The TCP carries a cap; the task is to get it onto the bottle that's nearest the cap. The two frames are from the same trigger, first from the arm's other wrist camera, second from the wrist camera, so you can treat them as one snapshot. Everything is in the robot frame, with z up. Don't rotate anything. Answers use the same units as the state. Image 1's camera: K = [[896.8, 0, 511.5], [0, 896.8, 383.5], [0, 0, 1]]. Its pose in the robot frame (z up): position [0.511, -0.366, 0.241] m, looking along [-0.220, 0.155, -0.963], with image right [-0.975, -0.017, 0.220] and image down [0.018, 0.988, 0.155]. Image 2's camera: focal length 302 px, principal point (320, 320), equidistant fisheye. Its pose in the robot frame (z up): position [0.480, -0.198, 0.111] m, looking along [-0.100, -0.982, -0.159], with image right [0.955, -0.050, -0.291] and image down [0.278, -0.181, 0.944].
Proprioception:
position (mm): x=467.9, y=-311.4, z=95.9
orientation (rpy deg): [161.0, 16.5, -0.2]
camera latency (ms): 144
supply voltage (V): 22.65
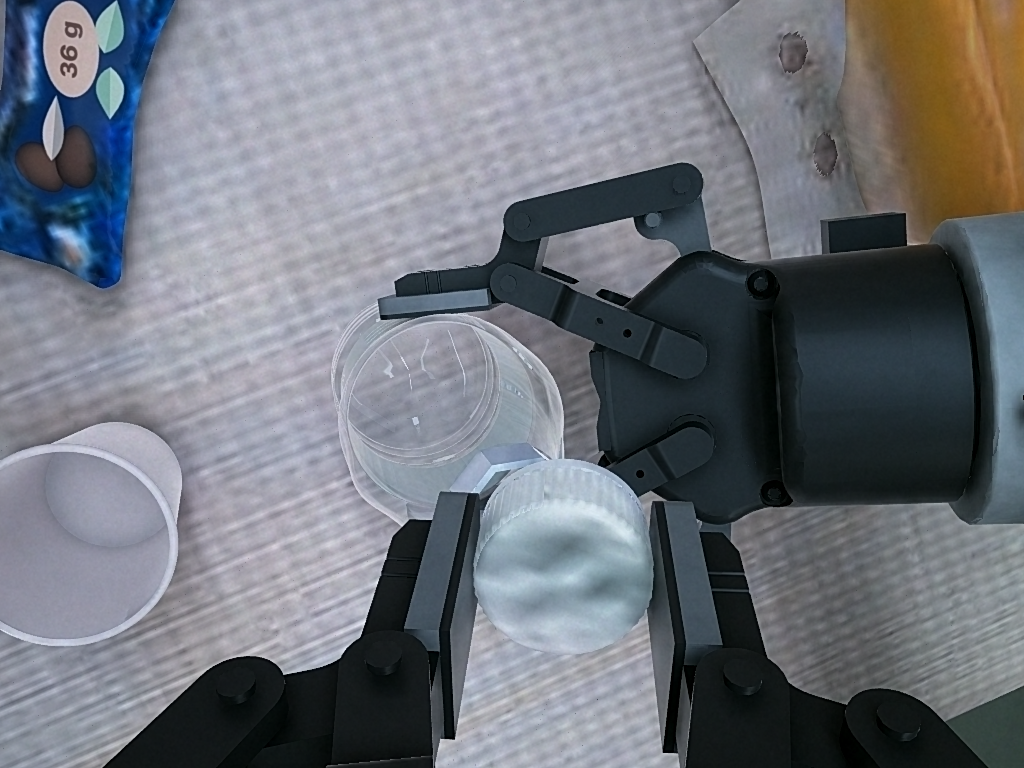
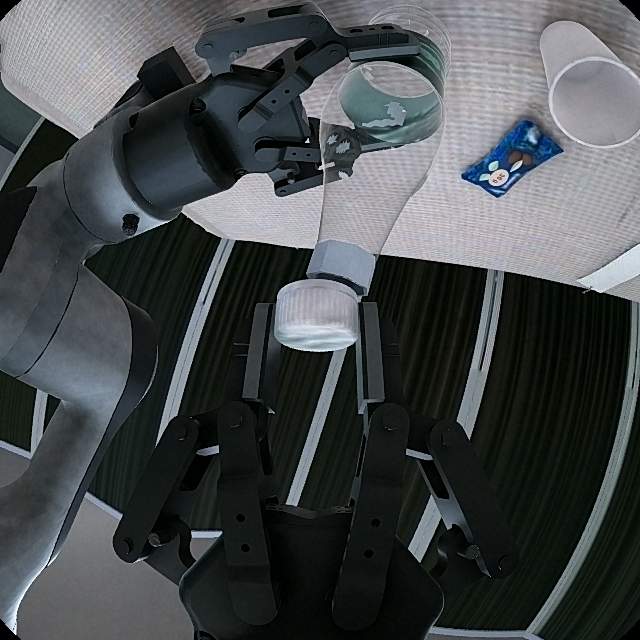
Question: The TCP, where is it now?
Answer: x=467.9, y=-311.4, z=95.9
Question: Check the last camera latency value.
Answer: 144 ms
